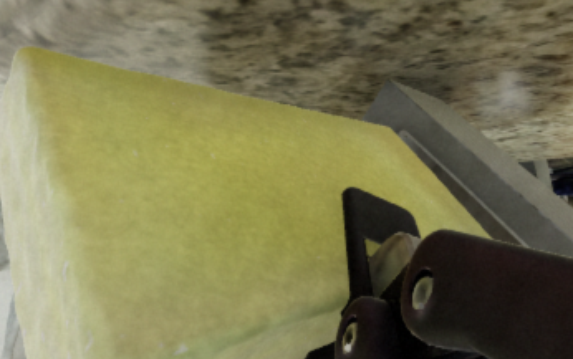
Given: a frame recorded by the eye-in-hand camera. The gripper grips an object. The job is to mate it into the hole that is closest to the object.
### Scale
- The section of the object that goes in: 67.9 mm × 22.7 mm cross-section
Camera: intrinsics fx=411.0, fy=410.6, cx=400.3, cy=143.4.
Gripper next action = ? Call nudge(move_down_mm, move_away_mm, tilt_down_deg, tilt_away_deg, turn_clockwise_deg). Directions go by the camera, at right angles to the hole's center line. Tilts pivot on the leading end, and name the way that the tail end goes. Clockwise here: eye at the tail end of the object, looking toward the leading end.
nudge(4.1, -3.4, -1, 1, -4)
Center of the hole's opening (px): [444, 213]
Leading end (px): [425, 202]
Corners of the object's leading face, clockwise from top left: [391, 126], [506, 251], [465, 293], [362, 165]
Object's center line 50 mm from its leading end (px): [334, 206]
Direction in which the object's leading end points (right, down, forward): [0.56, 0.10, 0.82]
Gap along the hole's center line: 8.1 mm
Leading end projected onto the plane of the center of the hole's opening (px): [436, 202]
